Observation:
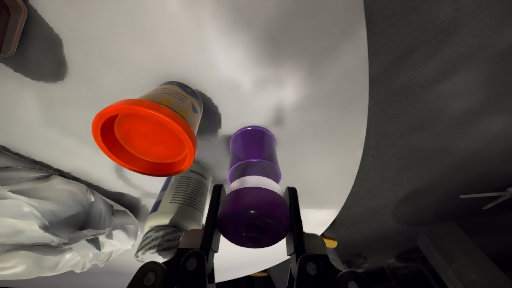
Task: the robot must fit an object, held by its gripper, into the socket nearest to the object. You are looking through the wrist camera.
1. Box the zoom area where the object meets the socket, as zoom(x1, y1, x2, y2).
zoom(190, 120, 320, 250)
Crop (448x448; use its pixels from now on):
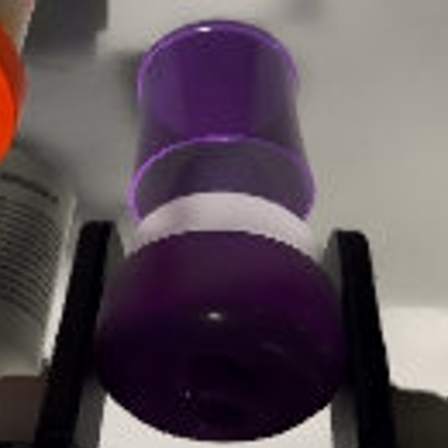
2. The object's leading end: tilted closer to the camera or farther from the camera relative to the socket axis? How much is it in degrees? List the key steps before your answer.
If it were straight, the object would be seen about 57° from end-on
It's seen about 52° from end-on
Its back end leans 57 - 52 = 5° closer to the camera, so its leading end points farther from the camera
Answer: farther, 5 deg
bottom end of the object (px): (223, 259)
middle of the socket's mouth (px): (222, 200)
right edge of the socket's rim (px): (310, 196)
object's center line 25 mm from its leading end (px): (218, 377)
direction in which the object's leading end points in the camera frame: [0.03, -0.56, 0.83]
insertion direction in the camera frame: [-0.04, -0.63, 0.77]
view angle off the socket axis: 51 deg
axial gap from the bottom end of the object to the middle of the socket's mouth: 15.7 mm
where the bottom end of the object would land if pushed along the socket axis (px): (221, 200)
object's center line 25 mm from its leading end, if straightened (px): (228, 383)
